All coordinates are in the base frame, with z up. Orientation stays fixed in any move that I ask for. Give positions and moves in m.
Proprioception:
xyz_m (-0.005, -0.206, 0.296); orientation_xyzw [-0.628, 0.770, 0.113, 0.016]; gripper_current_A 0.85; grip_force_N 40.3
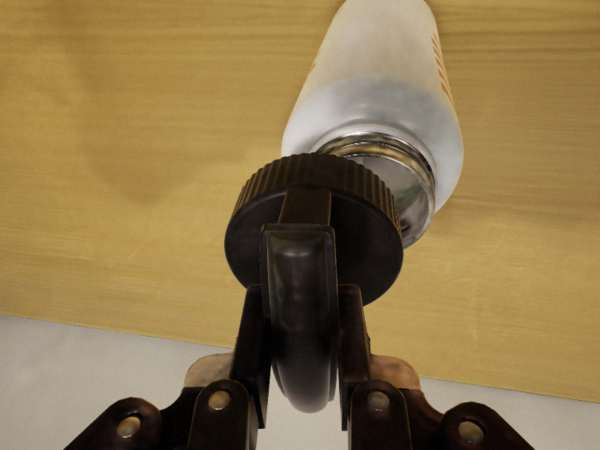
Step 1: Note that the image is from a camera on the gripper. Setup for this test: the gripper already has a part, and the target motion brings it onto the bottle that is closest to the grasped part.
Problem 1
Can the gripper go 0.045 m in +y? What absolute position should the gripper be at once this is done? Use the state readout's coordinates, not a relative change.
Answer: (-0.005, -0.161, 0.296)
